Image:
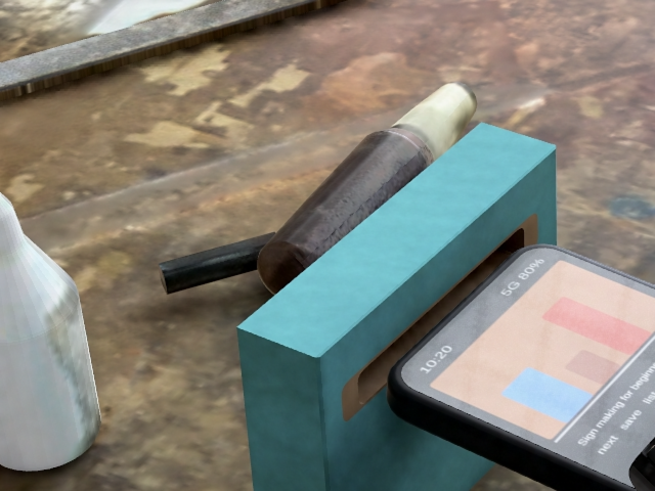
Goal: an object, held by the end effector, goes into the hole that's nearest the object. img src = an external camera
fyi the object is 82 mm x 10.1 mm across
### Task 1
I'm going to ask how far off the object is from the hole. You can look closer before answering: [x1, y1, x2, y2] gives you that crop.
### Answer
[240, 91, 640, 491]
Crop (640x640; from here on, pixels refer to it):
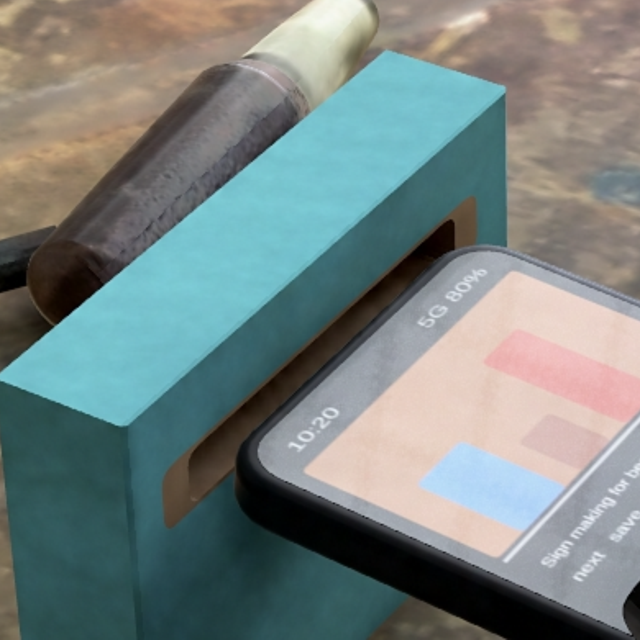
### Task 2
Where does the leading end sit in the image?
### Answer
[341, 362]
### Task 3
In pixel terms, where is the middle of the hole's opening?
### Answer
[327, 354]
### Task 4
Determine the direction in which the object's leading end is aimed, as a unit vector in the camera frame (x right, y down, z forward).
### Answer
[-0.82, -0.35, 0.45]
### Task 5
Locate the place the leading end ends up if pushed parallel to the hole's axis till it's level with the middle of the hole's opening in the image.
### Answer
[325, 356]
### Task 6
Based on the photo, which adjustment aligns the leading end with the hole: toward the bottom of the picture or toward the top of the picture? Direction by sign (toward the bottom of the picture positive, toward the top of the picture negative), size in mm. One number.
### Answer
0
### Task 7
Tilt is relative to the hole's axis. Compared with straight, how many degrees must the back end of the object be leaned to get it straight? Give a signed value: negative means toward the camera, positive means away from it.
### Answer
-4°
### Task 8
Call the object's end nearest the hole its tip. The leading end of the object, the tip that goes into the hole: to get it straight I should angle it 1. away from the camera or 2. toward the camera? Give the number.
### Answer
1
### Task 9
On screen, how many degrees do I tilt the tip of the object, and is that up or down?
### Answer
3°, down
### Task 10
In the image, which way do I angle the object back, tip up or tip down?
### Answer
Tip down
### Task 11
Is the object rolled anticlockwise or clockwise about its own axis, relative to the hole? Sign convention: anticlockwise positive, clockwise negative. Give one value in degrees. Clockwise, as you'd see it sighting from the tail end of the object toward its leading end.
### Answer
-1
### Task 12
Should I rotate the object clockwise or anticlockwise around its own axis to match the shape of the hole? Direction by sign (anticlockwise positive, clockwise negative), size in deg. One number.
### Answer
1
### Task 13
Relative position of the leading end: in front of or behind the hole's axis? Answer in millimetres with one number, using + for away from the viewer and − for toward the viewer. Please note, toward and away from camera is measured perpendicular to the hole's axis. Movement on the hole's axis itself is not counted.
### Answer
0
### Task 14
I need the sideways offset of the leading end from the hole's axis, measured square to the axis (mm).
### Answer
1 mm
